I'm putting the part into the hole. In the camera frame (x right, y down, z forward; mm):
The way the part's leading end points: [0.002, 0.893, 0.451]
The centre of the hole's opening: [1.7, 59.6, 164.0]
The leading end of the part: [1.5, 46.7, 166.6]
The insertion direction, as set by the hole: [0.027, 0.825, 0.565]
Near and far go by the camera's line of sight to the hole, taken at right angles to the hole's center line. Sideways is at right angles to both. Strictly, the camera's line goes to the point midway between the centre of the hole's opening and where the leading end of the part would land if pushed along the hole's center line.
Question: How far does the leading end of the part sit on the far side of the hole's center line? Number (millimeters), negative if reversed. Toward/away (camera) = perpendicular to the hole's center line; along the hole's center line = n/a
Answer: +9.4
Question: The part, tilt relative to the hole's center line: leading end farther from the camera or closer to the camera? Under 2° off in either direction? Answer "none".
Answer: closer
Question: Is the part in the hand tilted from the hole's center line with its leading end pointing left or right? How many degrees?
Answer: left, 2°
